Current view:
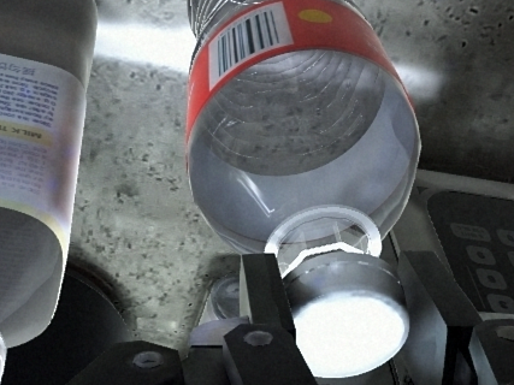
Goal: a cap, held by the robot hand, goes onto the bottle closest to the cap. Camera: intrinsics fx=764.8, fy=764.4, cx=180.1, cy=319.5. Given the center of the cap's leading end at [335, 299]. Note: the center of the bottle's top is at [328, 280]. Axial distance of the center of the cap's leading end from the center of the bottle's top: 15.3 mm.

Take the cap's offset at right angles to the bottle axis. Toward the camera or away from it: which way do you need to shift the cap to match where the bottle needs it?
Away
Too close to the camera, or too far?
Too close.
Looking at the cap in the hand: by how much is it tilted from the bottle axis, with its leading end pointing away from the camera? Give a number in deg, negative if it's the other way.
0
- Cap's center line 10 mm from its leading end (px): [343, 333]
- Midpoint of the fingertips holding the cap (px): [332, 292]
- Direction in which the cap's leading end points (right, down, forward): [-0.01, -0.72, 0.70]
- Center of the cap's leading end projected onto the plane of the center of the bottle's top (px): [324, 253]
